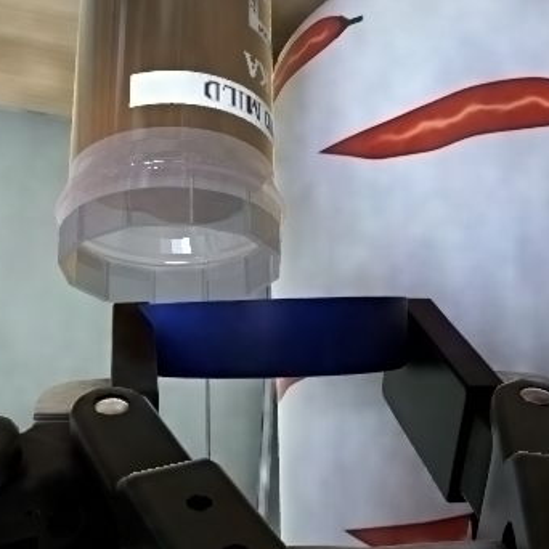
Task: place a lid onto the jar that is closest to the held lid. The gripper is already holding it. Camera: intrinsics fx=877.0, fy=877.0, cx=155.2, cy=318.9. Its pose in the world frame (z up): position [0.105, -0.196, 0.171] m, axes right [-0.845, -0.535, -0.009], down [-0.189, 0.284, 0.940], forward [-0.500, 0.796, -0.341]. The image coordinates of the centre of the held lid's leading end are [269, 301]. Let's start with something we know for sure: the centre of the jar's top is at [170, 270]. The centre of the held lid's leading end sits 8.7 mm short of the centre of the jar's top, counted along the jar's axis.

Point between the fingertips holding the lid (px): [265, 340]
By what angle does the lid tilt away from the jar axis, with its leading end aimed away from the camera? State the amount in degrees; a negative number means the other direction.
-20
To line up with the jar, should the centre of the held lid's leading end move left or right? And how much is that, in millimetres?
Left, 19 mm
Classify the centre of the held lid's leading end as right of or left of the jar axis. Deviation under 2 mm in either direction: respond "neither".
Right
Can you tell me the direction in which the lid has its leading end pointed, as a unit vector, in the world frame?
[0.22, -0.27, -0.94]
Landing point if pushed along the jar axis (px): [267, 258]
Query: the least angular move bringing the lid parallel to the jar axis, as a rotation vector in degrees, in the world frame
[16, 13, 0]
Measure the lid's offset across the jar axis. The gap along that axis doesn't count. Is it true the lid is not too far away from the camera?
Yes
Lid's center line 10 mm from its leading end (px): [270, 353]
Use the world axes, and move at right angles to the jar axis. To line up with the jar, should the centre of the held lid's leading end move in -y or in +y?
+y
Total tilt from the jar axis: 20°
